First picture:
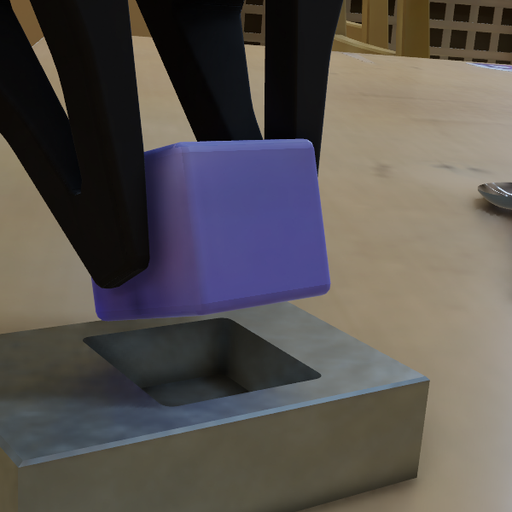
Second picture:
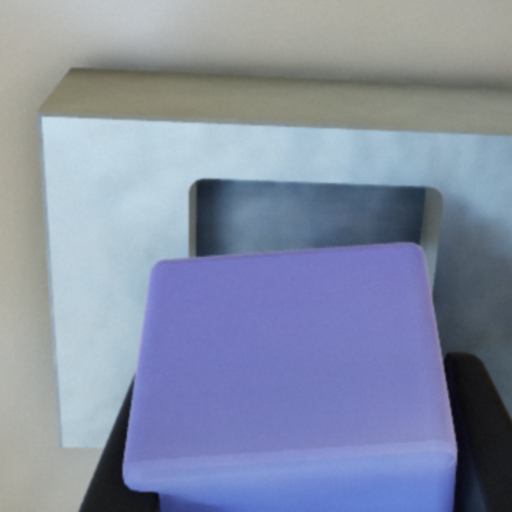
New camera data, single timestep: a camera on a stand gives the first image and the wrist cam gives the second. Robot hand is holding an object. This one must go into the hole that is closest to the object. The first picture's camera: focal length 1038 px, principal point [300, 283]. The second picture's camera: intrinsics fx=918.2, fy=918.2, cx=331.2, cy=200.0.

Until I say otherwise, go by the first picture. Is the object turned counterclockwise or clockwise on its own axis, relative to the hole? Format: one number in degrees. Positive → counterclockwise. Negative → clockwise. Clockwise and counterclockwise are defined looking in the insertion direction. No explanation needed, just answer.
8

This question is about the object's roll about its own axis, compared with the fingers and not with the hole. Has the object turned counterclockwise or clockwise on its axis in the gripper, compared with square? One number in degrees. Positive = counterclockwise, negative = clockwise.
8

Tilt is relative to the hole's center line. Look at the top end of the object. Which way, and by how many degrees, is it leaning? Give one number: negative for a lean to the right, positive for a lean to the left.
+11°

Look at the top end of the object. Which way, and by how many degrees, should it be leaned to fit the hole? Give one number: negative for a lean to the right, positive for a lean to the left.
-11°

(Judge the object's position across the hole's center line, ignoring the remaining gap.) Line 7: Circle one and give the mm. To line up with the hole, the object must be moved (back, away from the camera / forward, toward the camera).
Forward, toward the camera, 0.6 mm

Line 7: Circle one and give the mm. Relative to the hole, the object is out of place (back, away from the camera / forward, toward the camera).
Back, away from the camera, 0.6 mm

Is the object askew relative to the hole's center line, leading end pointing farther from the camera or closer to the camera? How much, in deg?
Closer, 16°

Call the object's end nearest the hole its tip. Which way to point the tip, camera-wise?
Away from the camera.
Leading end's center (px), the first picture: [213, 308]
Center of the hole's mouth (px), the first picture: [199, 357]
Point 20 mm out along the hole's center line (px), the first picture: [206, 243]
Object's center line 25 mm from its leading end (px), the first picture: [194, 160]
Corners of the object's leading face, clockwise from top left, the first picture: [93, 322], [224, 301], [336, 293], [199, 316]
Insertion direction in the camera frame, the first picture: [-0.09, 0.95, 0.30]
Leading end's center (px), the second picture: [297, 335]
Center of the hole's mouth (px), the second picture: [310, 301]
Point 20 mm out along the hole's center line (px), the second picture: [317, 397]
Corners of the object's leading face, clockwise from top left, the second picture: [148, 253], [422, 233], [419, 403], [194, 419]
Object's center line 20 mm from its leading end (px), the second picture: [300, 495]
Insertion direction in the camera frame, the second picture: [-0.05, -0.39, 0.92]
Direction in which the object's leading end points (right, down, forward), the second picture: [-0.04, -0.68, 0.73]
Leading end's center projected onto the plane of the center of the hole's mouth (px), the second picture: [296, 298]
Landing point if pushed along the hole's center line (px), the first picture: [210, 356]
